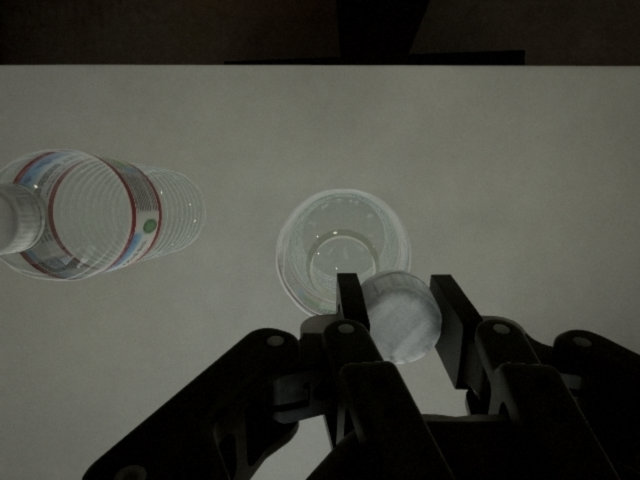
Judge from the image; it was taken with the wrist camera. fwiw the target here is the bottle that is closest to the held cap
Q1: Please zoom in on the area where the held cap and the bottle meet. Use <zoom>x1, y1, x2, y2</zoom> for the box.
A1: <zoom>230, 170, 470, 410</zoom>
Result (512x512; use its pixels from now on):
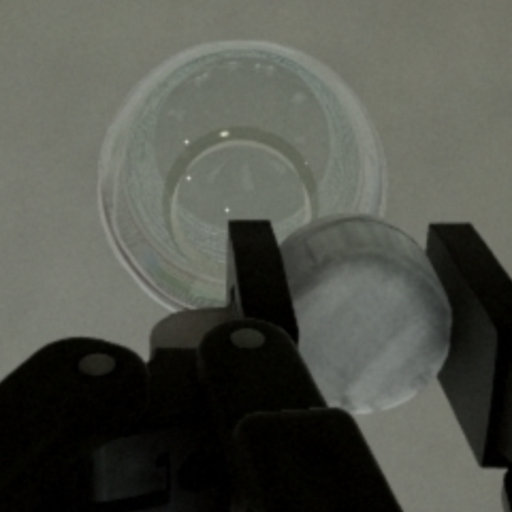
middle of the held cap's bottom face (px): (347, 292)
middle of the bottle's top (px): (240, 204)
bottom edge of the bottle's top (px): (240, 283)
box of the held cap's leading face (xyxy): [261, 212, 433, 368]
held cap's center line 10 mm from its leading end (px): (358, 322)
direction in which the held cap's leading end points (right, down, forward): [-0.02, -0.33, 0.94]
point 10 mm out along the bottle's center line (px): (240, 212)
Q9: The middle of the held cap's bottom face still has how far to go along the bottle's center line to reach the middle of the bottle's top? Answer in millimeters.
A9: Unclear from nearly end-on: roughly 12 to 33 mm. A look from the side would help.
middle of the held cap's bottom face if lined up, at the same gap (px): (240, 225)
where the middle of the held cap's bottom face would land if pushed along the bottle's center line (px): (333, 263)
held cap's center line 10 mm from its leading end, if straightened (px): (353, 306)
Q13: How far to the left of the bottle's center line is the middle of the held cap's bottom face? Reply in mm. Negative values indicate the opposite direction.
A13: -17
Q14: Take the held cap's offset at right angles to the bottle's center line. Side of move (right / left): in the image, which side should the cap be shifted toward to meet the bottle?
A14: Left
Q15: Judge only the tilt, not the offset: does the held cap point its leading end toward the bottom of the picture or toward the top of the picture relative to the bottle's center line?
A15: up
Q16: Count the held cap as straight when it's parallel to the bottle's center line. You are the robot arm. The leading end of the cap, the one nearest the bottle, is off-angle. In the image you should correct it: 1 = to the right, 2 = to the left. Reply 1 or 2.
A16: 1
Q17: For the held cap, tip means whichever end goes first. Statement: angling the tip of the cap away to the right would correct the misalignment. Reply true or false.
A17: true
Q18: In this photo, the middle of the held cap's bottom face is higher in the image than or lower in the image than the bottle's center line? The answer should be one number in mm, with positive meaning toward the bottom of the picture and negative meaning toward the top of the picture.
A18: 11
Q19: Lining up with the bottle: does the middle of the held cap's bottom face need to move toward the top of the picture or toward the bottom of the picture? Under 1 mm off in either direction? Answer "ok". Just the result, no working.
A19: up
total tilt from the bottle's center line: 16°
